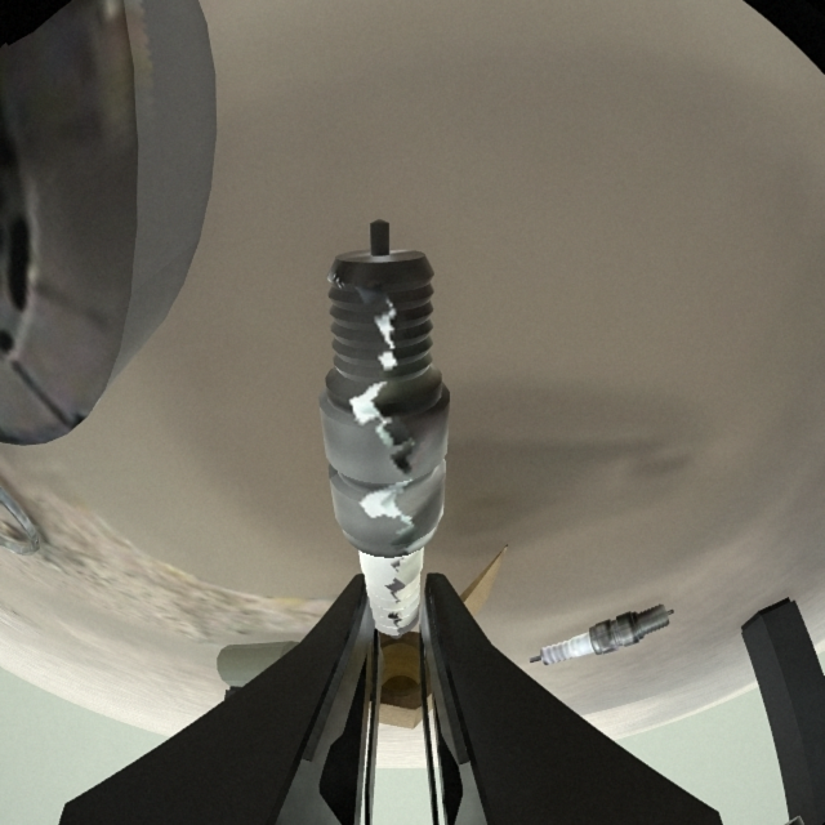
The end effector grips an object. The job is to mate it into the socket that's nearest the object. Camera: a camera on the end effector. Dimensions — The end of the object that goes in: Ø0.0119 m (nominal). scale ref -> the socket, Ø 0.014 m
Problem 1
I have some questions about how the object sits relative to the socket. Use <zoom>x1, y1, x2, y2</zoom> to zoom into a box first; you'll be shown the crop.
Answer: <zoom>260, 480, 520, 740</zoom>
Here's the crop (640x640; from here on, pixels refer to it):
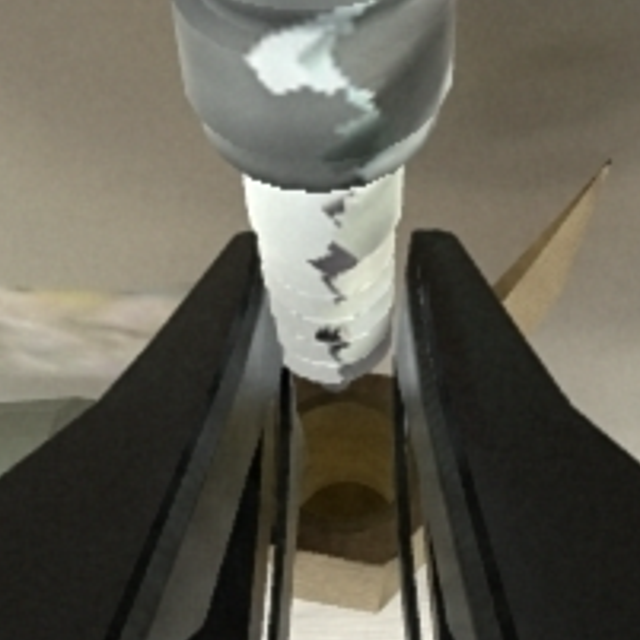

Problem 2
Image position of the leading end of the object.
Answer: (335, 378)

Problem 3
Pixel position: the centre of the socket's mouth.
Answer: (343, 460)

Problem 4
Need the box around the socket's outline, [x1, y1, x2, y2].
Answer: [278, 403, 408, 520]

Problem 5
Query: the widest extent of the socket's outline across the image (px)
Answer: 130 px

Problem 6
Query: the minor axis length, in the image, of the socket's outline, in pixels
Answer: 117 px

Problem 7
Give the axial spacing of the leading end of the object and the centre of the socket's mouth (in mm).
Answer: 14.9 mm

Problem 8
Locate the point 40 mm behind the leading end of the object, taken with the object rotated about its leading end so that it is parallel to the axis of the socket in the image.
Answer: (324, 175)

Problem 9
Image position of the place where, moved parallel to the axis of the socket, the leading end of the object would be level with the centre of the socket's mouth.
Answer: (337, 421)

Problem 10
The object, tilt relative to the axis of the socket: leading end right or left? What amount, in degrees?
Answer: 0°

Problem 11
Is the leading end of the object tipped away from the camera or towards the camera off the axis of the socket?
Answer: towards

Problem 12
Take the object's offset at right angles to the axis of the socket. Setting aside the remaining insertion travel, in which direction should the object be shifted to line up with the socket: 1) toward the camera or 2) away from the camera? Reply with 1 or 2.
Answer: 1

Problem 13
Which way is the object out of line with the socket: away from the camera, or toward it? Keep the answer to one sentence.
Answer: It is out of line away from the camera.

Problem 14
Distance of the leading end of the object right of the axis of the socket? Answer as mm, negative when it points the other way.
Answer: -0.4

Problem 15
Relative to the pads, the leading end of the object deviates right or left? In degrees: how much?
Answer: left, 1°
